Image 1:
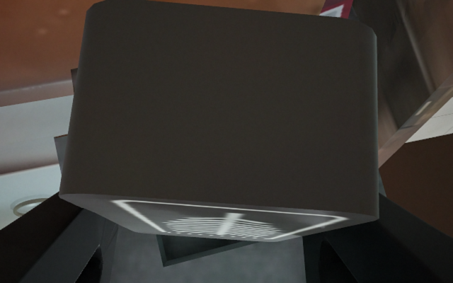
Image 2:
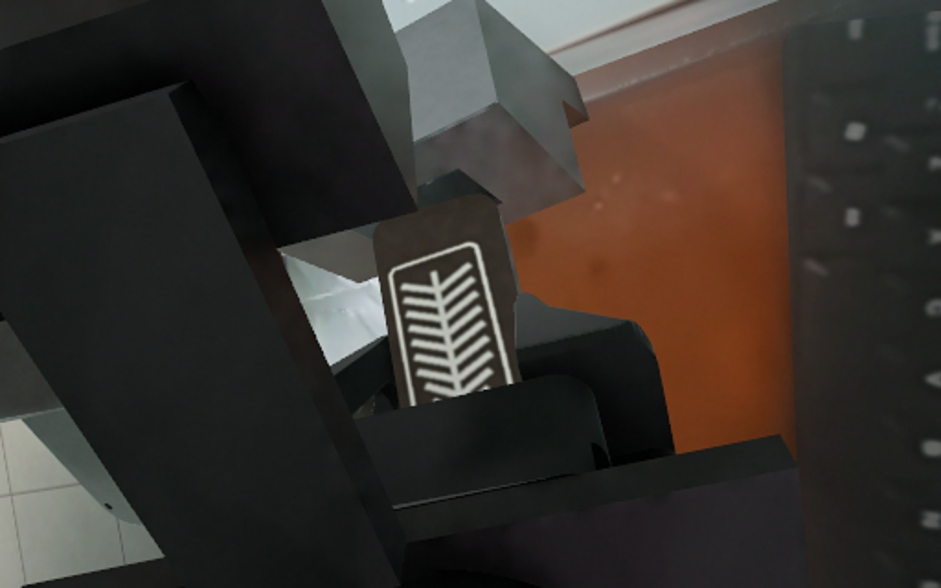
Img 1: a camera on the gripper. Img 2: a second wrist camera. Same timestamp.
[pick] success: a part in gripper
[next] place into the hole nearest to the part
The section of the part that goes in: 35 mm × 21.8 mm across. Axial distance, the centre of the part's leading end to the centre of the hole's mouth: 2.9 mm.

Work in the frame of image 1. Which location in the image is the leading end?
[209, 195]
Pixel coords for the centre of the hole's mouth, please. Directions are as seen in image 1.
[224, 199]
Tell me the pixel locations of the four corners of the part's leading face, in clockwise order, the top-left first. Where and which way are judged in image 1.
[154, 150], [269, 158], [265, 241], [146, 233]
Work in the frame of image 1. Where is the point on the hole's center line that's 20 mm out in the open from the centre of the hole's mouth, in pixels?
[230, 197]
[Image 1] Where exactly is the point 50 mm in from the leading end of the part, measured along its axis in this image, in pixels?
[213, 153]
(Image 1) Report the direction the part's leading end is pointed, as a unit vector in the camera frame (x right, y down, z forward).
[-0.05, 0.24, 0.97]
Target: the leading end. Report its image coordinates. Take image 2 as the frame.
[438, 219]
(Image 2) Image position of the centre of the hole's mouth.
[422, 212]
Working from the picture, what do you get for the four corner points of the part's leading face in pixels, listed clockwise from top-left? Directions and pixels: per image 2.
[376, 220], [485, 190], [496, 217], [397, 244]
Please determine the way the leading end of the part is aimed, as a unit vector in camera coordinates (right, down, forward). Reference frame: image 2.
[-0.21, -0.94, 0.27]
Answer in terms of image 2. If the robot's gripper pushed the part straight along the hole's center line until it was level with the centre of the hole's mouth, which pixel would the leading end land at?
[437, 210]
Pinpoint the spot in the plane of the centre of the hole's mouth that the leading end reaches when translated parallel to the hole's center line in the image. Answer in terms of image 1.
[209, 195]
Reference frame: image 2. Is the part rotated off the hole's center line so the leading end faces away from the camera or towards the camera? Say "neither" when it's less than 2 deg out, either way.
towards
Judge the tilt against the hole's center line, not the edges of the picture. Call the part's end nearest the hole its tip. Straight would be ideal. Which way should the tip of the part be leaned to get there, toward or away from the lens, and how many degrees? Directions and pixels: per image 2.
Away from the lens, 5°
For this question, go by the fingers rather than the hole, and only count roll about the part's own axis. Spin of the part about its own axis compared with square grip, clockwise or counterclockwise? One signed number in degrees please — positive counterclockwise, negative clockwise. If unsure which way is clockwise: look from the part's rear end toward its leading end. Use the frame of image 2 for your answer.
-1
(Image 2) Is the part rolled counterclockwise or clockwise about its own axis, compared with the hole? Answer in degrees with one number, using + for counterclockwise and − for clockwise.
-18
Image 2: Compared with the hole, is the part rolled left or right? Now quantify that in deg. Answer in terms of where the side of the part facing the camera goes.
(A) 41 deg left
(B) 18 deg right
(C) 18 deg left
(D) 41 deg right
B
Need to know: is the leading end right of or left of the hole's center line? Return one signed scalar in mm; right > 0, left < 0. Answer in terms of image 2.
+4
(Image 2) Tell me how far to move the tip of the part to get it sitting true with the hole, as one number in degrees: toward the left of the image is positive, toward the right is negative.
-2°
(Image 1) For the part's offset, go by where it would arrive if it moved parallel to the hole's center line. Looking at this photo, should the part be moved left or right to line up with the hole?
It should be moved right.
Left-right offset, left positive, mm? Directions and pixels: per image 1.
4 mm
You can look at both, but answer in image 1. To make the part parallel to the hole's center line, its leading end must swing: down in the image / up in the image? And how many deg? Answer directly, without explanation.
up, 6 deg
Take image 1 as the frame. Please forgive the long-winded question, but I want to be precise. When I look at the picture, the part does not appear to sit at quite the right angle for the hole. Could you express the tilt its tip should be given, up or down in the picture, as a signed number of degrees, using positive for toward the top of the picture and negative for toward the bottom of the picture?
+6°
